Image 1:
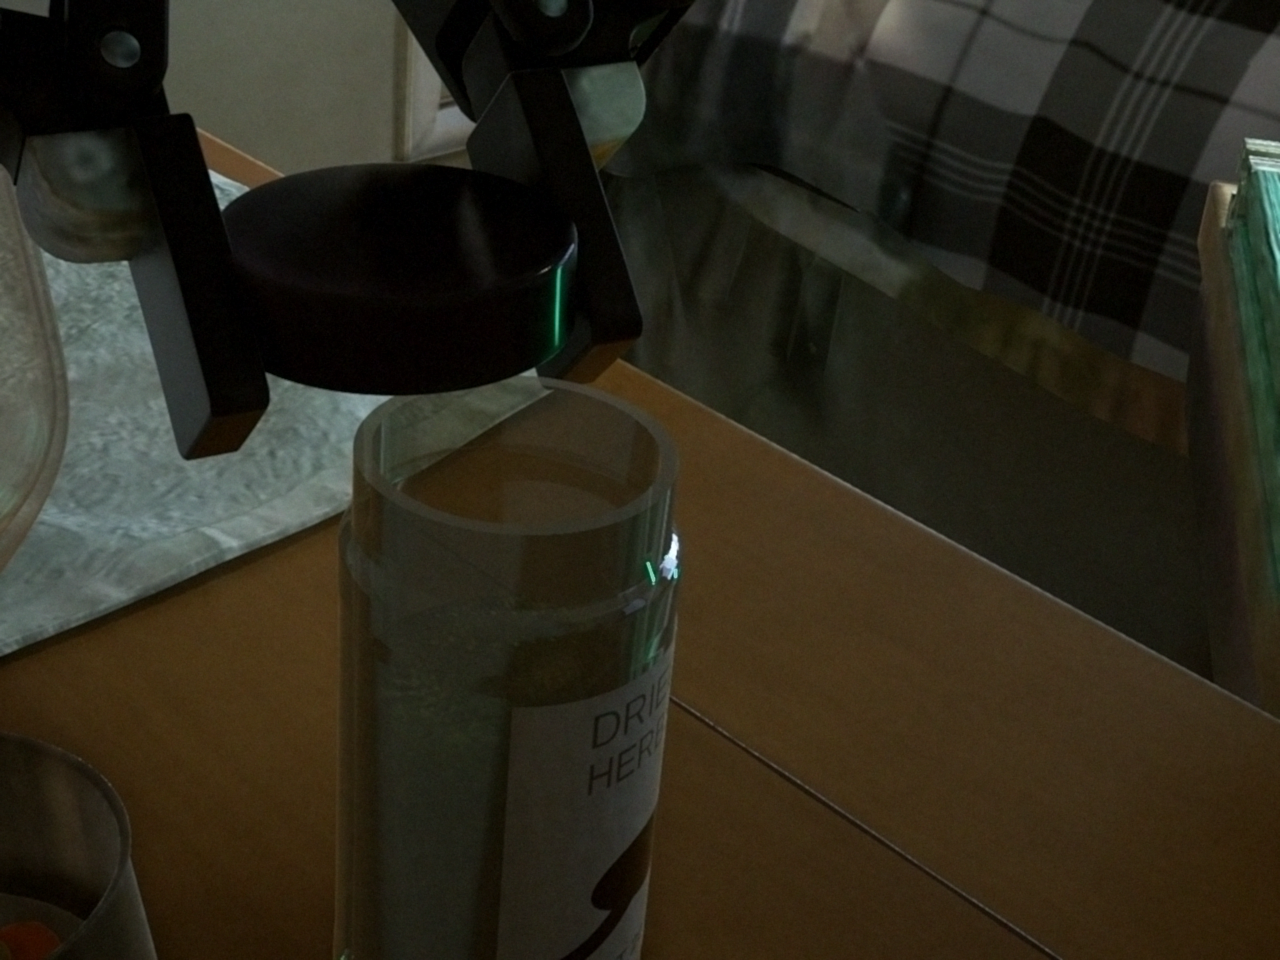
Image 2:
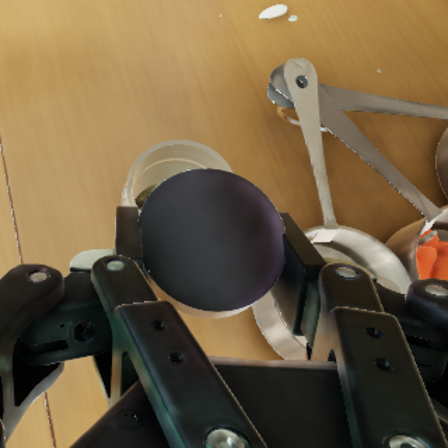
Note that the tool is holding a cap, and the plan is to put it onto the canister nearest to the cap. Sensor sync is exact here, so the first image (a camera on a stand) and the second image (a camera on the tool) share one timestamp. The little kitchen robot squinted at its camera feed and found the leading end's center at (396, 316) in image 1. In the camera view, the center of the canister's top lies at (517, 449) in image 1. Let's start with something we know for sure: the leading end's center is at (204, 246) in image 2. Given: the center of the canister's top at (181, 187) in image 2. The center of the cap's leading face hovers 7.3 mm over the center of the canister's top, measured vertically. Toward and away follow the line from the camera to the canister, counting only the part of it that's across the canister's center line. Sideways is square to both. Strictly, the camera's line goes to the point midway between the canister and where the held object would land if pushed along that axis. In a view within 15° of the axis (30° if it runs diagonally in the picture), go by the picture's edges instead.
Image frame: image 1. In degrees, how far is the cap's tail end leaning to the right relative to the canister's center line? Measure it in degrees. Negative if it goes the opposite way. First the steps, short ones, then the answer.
Leading end at (396, 316)
10 mm back along its center line: (396, 241)
If it were straight, that would be at (398, 241)
The difference has a component of 2.7 px to the left
At about 8.29 px/mm, that's 2.7 / 8.29 = 0.3 mm
Its tail end leans asin(0.3 / 10) = 2° that way, so its leading end points to the right
Answer: -2
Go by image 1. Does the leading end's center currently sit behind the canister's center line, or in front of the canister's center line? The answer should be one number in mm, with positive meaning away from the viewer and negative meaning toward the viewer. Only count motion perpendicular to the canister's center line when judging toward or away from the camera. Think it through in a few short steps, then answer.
Image 1: leading end at (396, 316), canister at (517, 449)
Image 2: leading end at (204, 246), canister at (181, 187)
Let g be the gap along the axis, d the offset away from image 1's camera, and s the offset to the right in image 1
s ≈ -15.1 mm
In image 1 it looks 15.6 mm out along the axis: 0.87 g + 0.49 d + 0.02 s = 15.6
In image 2 it looks -16.4 mm out along the axis: 0.44 g - 0.88 d + 0.16 s = -16.4
Solving: g = 7.3 mm, d = 19.5 mm
Answer: 19.5
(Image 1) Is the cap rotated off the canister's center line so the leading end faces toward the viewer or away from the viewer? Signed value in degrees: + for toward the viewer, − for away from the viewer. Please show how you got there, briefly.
Leading end at (396, 316)
10 mm back along its center line: (396, 241)
If it were straight, that would be at (398, 241)
The difference has a component of 0.4 px away from the viewer
At about 3.33 px/mm, that's 0.4 / 3.33 = 0.1 mm
Its tail end leans asin(0.1 / 10) = 1° that way, so its leading end points toward the viewer
Answer: 1
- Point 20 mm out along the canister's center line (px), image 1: (526, 295)
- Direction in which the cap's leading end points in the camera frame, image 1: [-0.05, 0.87, 0.49]
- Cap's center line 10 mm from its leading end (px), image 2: (210, 236)
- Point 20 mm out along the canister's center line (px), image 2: (188, 160)
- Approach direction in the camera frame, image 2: [0.03, 0.44, 0.90]
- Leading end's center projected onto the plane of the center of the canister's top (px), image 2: (201, 253)
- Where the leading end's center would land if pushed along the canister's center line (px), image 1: (395, 368)
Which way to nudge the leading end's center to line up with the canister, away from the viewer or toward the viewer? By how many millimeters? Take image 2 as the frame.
20.8 mm away
